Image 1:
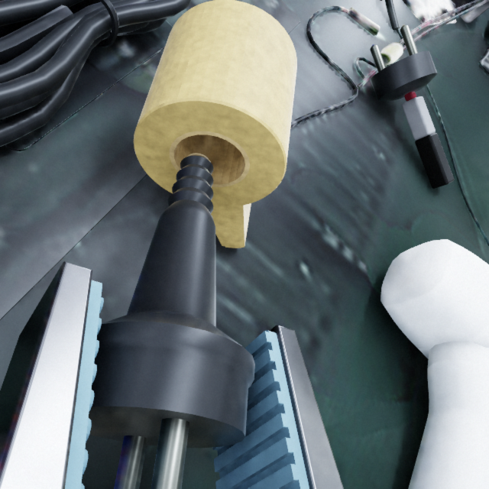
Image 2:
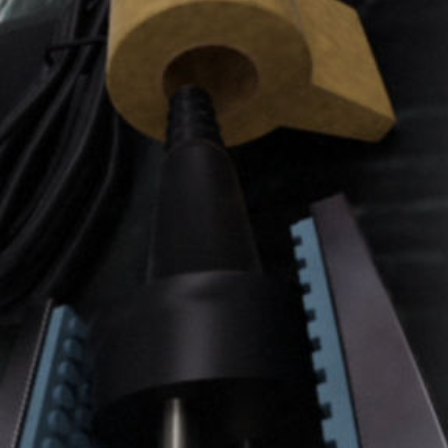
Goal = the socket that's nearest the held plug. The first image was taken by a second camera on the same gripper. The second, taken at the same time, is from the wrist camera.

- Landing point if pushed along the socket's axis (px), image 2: (188, 83)
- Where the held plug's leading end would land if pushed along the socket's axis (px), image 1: (200, 150)
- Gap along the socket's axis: 2.7 mm
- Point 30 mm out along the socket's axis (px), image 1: (187, 259)
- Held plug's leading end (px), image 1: (198, 158)
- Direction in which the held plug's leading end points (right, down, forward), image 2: [-0.01, -0.76, 0.65]
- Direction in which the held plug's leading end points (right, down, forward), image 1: [0.06, -0.83, 0.55]
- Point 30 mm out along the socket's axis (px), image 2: (222, 208)
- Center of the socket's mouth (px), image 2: (210, 82)
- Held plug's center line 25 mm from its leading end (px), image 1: (184, 240)
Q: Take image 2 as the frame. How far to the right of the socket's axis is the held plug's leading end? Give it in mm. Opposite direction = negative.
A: -4.2
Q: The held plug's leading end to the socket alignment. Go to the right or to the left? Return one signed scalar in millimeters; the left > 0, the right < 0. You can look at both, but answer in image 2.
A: -4.2
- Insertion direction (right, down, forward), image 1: [0.13, -0.84, 0.52]
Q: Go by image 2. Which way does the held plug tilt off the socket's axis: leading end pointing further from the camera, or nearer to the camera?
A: Further
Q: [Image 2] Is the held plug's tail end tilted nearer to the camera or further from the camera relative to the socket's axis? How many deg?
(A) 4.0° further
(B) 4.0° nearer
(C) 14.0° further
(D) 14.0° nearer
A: B
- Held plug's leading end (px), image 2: (189, 93)
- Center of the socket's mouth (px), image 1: (209, 161)
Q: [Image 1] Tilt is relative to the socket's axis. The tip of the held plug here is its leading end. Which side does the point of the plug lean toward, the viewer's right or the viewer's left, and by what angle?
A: The viewer's left, 3.3°
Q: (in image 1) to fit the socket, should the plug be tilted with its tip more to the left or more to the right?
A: right
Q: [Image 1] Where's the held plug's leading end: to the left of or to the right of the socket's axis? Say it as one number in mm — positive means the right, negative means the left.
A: -3.0
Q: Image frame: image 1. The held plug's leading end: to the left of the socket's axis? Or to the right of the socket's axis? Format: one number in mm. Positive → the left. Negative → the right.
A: 3.0
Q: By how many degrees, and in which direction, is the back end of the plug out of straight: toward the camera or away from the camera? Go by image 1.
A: 2.4°, toward the camera
